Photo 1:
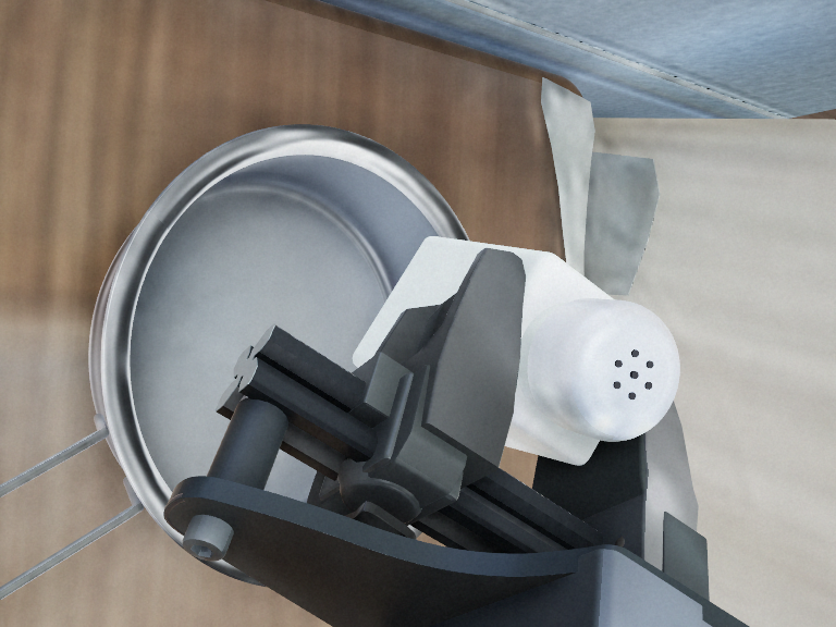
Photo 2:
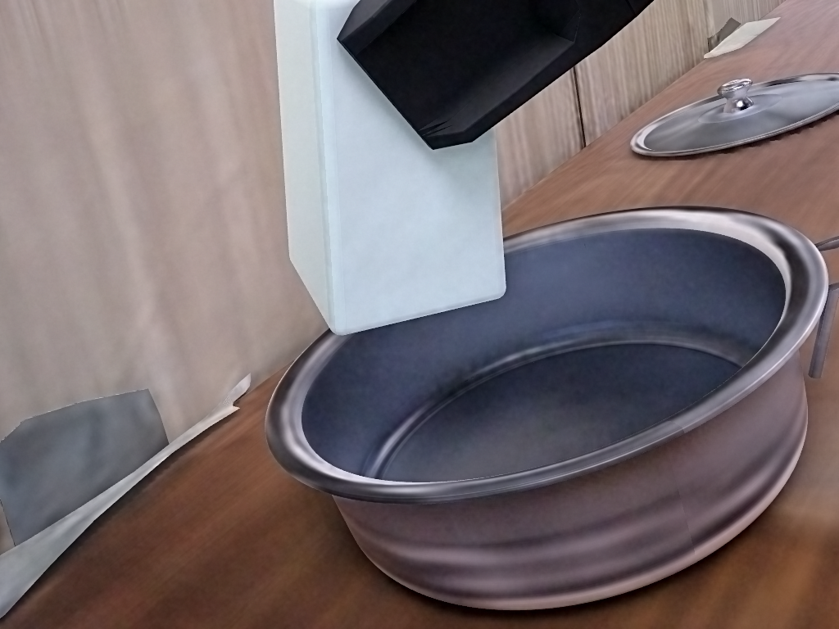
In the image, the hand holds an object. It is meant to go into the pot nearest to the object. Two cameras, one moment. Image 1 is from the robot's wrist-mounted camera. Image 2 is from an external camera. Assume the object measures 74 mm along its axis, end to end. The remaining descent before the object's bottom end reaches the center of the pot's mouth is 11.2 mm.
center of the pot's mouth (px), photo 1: [330, 355]
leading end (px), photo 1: [445, 336]
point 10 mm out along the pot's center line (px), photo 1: [357, 356]
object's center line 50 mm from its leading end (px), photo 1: [554, 358]
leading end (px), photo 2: [392, 279]
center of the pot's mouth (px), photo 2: [520, 318]
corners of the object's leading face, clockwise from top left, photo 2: [288, 262], [438, 231], [509, 299], [334, 341]
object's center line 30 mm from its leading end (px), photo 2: [383, 130]
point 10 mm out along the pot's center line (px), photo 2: [503, 269]
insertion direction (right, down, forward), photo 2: [0.34, 0.87, 0.35]
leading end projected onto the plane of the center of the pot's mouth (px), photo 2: [412, 329]
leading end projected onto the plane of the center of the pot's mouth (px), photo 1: [414, 335]

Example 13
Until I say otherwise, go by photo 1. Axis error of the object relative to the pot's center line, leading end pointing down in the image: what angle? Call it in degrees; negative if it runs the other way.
-5

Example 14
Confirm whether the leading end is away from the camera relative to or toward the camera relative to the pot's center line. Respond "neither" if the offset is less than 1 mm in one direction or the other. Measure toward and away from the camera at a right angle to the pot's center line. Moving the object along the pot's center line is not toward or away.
away

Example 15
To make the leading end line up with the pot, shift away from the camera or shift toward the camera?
toward

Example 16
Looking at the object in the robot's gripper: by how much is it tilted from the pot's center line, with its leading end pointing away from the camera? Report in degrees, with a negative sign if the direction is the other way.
19

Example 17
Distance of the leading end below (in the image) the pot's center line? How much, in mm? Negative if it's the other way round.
-4.9

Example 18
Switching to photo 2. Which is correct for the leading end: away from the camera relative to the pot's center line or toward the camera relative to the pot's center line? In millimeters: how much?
away, 13.5 mm

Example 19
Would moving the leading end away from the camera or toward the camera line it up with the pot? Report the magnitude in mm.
toward, 13.5 mm

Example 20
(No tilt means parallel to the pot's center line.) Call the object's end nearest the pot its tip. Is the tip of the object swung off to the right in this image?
No.

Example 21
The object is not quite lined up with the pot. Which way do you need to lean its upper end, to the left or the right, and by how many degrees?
To the left, 17°
